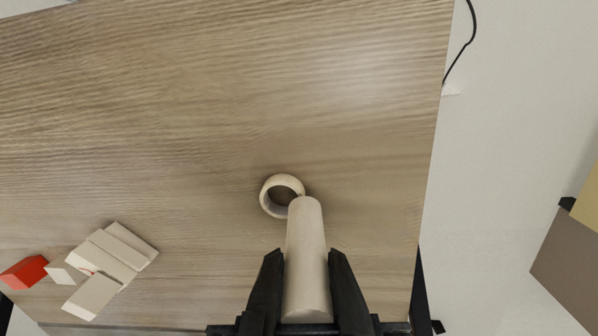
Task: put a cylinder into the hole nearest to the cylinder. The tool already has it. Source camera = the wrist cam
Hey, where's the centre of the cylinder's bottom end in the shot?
(304,208)

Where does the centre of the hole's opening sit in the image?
(281,201)

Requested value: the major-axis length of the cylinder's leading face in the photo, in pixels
33 px

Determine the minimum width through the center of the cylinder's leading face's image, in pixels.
25 px

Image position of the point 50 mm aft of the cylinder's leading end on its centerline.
(305,257)

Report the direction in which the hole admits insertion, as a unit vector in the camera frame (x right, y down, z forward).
[0.11, -0.43, 0.89]

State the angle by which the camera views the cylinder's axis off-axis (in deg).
41 degrees

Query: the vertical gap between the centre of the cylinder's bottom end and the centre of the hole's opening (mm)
2.5 mm

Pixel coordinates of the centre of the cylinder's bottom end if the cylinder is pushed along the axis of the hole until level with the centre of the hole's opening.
(304,206)

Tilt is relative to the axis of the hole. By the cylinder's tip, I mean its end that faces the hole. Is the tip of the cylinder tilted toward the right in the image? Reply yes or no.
no

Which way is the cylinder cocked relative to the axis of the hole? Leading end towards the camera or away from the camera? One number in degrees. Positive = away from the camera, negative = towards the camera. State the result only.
-3

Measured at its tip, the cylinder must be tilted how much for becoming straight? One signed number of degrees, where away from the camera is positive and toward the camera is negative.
+3°

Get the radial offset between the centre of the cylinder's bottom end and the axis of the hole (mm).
22.0 mm
